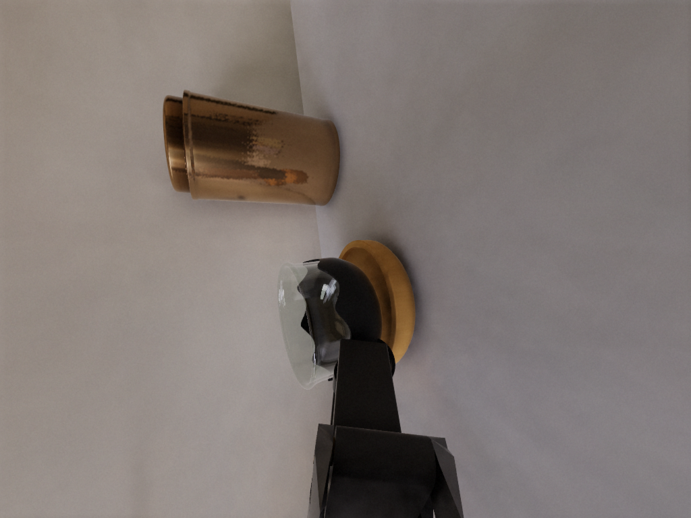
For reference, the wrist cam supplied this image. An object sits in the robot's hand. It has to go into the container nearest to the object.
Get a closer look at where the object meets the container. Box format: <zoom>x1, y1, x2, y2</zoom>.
<zoom>220, 210, 460, 450</zoom>
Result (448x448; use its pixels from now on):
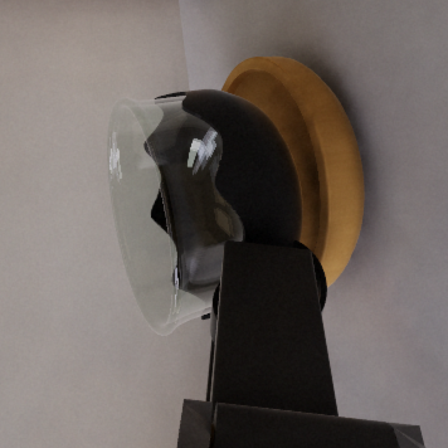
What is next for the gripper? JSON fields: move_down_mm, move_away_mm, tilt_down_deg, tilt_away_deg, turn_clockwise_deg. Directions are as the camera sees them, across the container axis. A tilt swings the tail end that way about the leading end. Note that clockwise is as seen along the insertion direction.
{"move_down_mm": -3.3, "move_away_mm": 9.3, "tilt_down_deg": -4, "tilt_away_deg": 0, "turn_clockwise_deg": 0}
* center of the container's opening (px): (257, 175)
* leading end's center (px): (261, 183)
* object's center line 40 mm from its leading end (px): (157, 207)
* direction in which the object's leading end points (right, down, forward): [0.89, -0.12, 0.44]
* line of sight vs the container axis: 62.8°
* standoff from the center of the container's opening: 3.3 mm
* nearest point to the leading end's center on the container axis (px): (249, 176)
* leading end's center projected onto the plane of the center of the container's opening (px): (269, 182)
